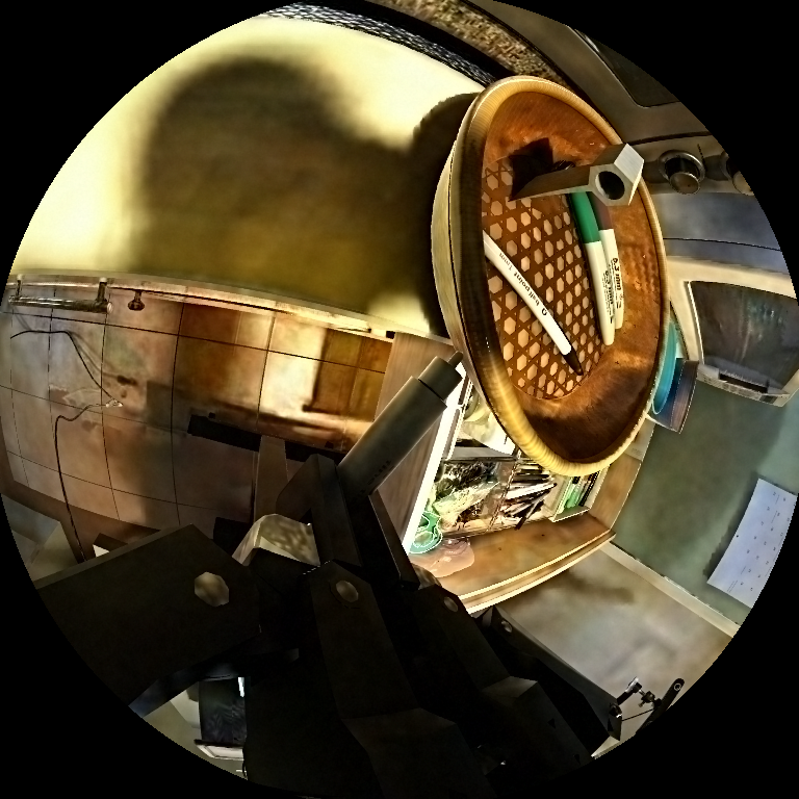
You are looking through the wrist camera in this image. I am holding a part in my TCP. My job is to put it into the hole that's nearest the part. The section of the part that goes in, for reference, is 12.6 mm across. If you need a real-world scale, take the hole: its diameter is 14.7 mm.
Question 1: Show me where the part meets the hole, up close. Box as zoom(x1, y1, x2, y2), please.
zoom(300, 90, 750, 540)
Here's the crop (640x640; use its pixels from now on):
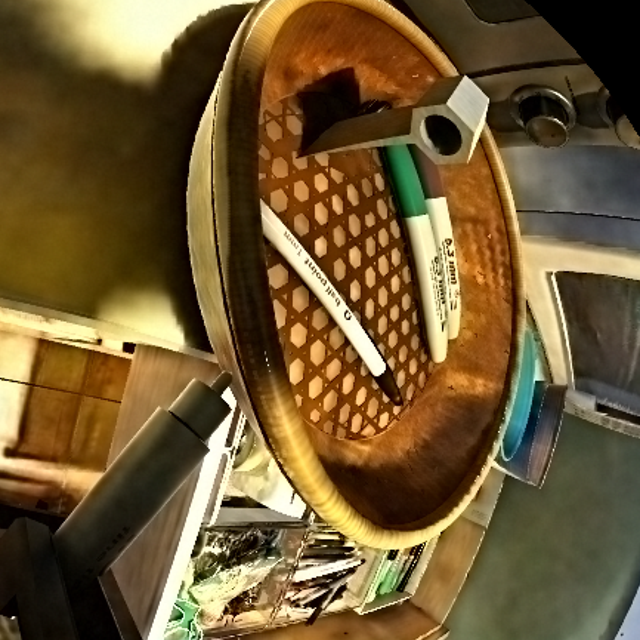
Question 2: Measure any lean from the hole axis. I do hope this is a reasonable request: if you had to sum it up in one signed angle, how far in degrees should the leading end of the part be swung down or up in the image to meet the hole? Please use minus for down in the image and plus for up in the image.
-4.7°
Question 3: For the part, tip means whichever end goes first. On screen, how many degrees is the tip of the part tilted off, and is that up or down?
4.7°, up
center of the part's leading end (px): (230, 372)
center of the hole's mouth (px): (441, 135)
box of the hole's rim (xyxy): [420, 114, 461, 155]
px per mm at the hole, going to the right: 3.2
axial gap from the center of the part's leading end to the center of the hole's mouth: 112.1 mm
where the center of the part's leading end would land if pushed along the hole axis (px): (419, 129)
